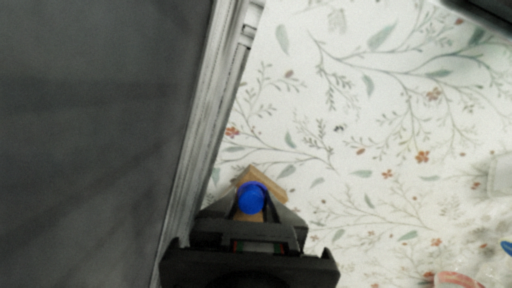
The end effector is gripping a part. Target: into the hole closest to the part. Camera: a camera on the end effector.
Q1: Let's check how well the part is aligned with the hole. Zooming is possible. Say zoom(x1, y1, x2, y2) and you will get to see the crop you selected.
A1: zoom(190, 140, 290, 240)
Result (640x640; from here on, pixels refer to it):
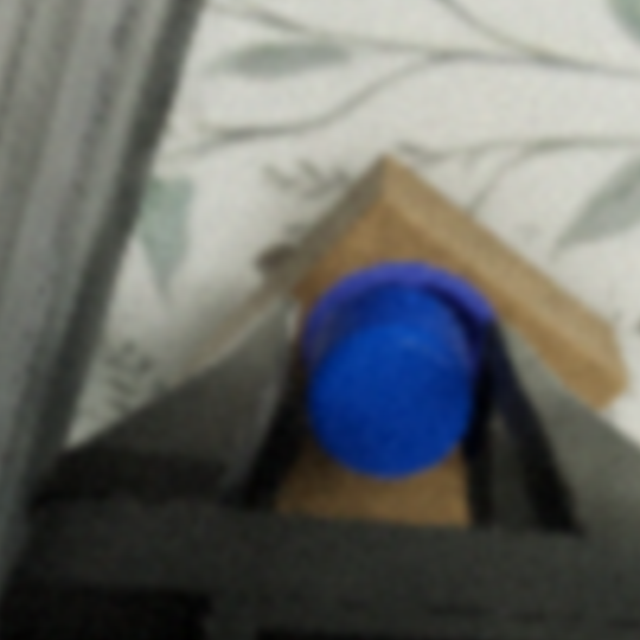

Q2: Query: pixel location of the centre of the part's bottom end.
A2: [389, 356]

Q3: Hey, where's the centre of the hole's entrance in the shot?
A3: [402, 350]

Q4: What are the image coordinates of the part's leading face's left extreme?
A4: [311, 355]

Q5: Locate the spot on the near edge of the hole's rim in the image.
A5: [405, 279]

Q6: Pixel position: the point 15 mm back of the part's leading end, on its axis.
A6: [389, 401]

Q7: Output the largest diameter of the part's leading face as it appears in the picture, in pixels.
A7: 157 px

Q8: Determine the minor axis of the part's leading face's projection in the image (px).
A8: 142 px

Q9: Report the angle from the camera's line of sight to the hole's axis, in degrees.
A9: 36°

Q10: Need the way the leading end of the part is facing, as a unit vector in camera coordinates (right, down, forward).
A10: [-0.02, -0.20, 0.98]

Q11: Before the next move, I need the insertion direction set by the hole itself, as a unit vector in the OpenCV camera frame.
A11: [0.00, -0.31, 0.95]

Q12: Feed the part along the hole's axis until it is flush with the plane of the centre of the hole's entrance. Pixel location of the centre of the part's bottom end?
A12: [390, 348]

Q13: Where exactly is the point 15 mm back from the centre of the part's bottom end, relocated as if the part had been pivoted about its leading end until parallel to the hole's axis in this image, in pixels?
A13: [387, 409]

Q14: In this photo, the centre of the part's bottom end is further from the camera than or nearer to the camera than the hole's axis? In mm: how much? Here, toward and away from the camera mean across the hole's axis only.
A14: 0 mm
